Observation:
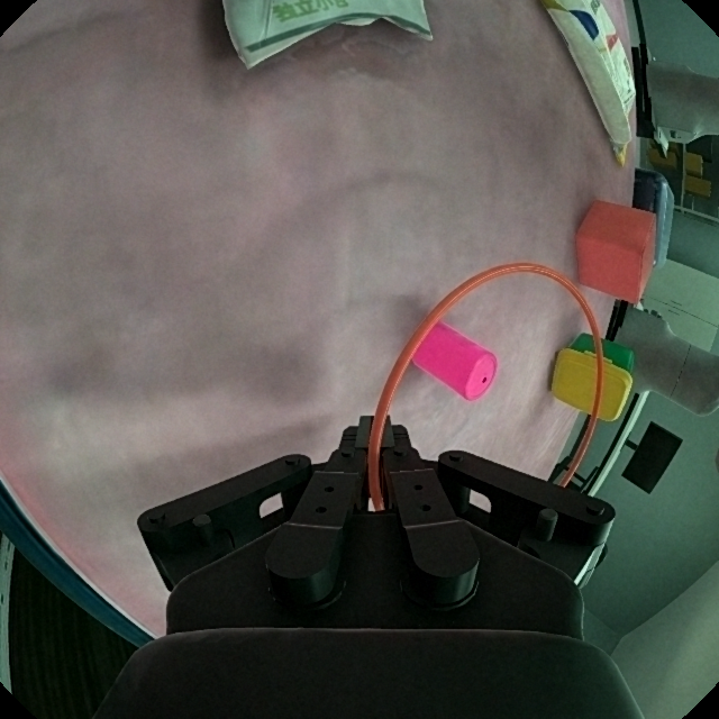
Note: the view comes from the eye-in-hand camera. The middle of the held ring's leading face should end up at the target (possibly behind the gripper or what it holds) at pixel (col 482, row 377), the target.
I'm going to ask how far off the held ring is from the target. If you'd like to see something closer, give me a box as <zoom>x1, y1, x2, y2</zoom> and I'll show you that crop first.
<zoom>300, 260, 690, 650</zoom>
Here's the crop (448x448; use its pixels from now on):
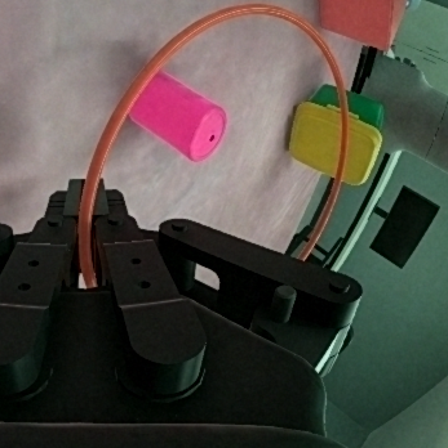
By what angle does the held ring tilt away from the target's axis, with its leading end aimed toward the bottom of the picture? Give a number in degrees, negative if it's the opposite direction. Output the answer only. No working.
+5
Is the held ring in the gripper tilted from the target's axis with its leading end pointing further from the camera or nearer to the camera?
further
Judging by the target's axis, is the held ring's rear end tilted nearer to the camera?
yes
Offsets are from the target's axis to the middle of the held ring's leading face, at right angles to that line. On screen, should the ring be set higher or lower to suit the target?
higher
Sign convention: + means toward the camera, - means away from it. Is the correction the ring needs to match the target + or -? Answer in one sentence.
The correction is -.
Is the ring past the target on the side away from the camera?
No
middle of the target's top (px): (209,135)
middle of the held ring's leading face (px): (248,192)
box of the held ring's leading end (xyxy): [77, 4, 343, 340]
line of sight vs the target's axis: 61°
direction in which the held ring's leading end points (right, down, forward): [-0.33, -0.20, 0.92]
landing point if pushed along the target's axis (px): (190,155)
